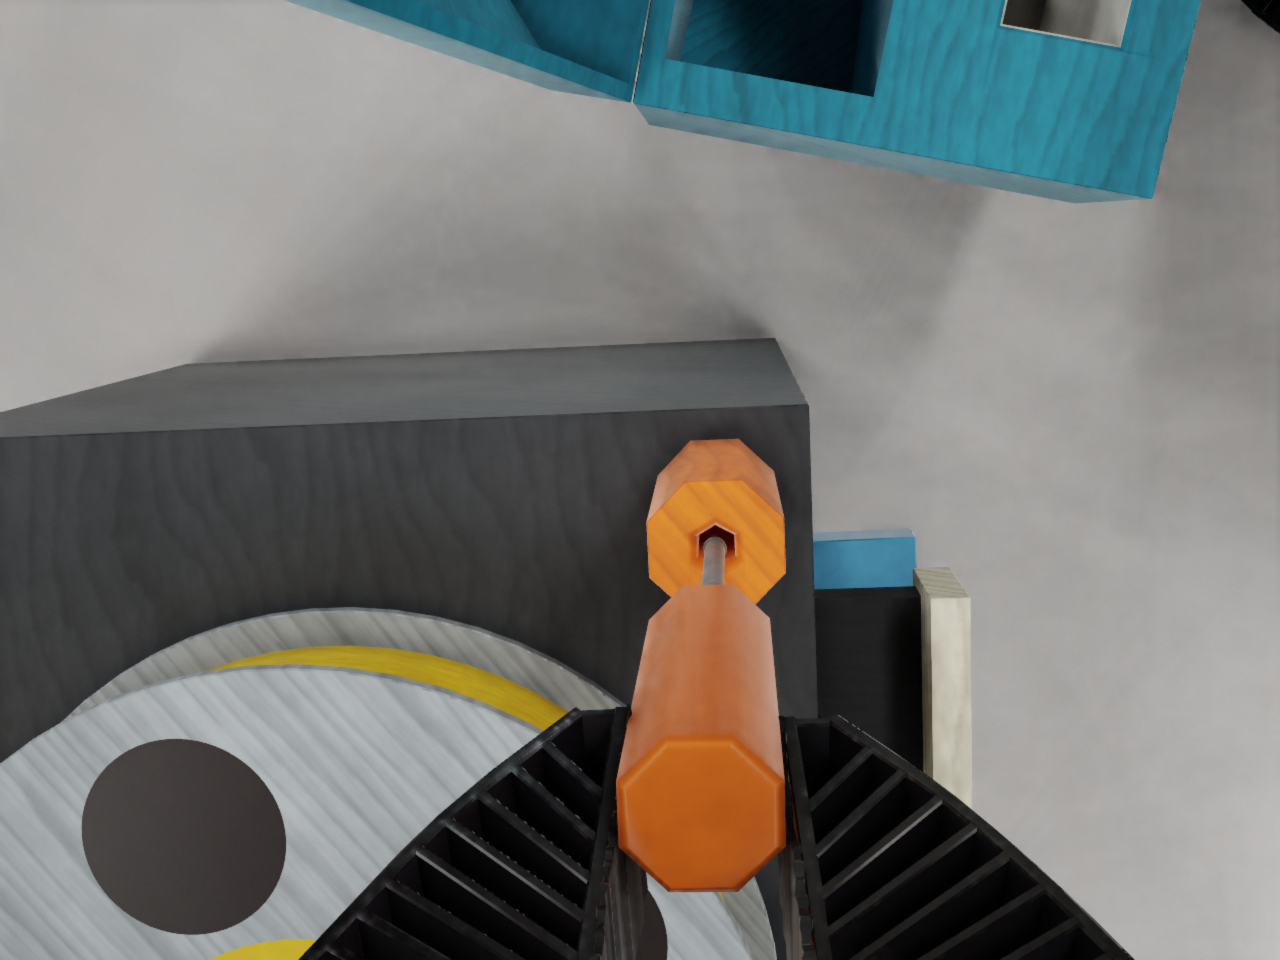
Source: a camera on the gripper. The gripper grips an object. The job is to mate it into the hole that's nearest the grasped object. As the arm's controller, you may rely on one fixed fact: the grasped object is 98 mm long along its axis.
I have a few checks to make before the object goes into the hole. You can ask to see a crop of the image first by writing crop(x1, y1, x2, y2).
crop(640, 390, 820, 570)
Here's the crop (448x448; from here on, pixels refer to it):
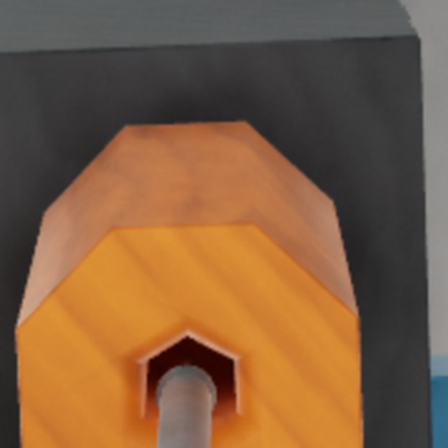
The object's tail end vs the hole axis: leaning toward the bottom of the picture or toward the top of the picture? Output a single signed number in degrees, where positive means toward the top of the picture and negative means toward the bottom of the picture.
-1
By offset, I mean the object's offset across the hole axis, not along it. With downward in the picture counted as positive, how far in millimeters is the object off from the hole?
-3.5 mm
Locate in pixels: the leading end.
(186, 388)
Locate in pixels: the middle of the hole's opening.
(189, 392)
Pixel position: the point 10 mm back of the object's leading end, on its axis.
(184, 428)
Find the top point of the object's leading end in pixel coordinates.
(186, 359)
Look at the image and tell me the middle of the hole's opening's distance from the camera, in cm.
23.0 cm
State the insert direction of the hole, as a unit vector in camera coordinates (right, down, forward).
[0.05, -0.17, 0.98]
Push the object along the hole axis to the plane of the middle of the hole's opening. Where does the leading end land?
(187, 338)
